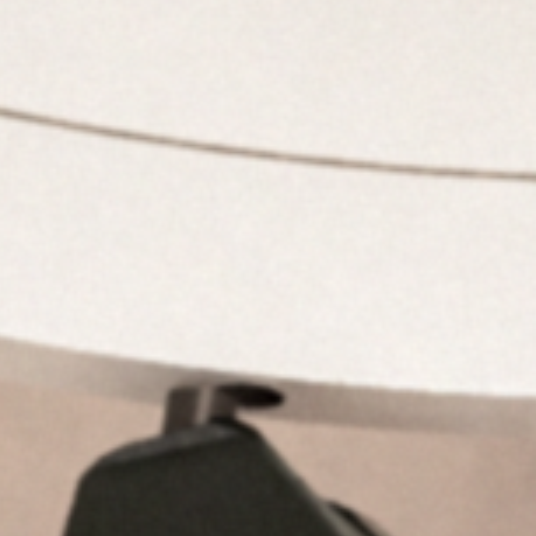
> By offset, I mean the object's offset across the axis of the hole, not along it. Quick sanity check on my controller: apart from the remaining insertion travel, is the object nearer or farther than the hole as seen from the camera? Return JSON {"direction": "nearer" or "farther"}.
{"direction": "nearer"}

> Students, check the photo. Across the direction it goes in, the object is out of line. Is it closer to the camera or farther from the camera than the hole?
Closer

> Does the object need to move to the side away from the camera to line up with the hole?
Yes

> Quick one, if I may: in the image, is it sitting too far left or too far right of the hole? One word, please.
left

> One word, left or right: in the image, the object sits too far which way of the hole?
left

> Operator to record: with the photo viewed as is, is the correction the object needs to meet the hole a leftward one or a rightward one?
Rightward
